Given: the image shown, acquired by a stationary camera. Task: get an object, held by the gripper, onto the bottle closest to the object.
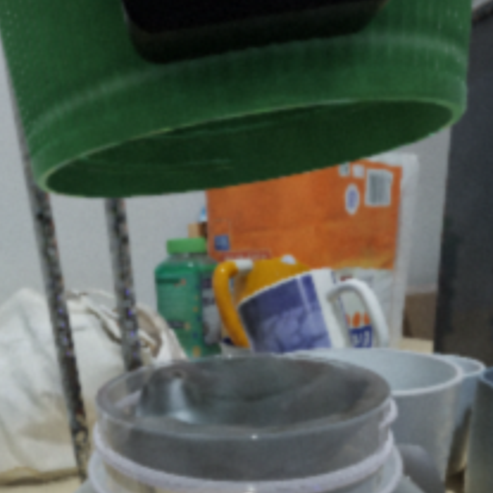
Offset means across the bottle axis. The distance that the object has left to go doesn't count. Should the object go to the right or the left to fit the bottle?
It should go to the left.

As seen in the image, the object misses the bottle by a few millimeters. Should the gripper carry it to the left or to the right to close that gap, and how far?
To the left, 0.7 mm

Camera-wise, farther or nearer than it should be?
Farther

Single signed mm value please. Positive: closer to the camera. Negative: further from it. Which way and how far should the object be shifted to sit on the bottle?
2.4

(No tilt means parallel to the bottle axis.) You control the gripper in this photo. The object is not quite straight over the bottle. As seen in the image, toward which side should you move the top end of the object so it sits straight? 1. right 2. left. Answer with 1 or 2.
1

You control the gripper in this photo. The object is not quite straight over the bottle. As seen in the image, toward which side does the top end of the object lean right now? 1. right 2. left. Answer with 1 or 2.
2

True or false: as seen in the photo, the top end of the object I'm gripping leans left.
True
